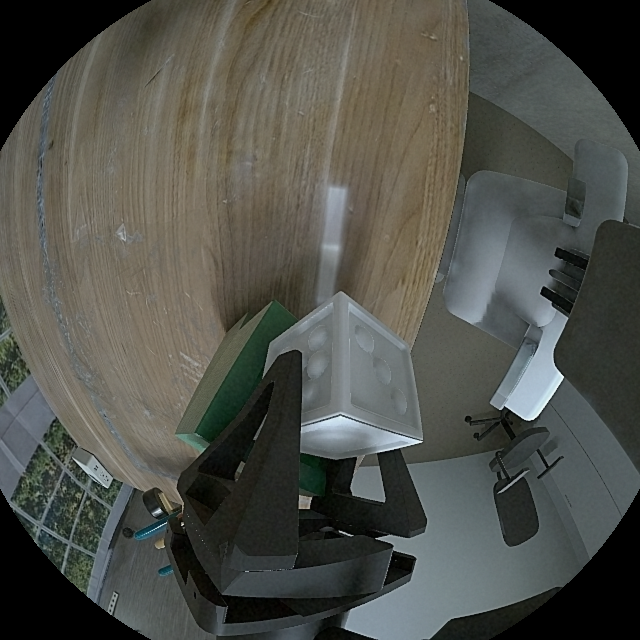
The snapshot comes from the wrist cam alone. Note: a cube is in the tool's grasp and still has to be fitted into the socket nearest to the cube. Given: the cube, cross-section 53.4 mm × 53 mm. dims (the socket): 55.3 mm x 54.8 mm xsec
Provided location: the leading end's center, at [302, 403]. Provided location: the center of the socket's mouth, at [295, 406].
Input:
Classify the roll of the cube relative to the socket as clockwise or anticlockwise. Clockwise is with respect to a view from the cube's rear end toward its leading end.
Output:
Anticlockwise

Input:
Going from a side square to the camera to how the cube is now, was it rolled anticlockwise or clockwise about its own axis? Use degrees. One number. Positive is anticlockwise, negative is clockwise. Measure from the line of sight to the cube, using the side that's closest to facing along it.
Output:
-34

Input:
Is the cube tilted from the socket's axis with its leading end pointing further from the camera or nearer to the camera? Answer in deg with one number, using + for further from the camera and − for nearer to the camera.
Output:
-3

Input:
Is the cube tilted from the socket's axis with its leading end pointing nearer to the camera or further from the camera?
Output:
Nearer
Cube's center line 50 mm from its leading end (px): [379, 372]
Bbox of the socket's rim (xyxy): [233, 340, 340, 469]
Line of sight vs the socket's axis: 37 degrees
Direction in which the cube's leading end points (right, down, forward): [-0.67, 0.46, 0.57]
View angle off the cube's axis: 42 degrees

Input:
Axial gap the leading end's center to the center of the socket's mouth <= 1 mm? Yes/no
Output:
No
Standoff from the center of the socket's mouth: 6.9 mm
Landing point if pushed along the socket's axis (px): [294, 405]
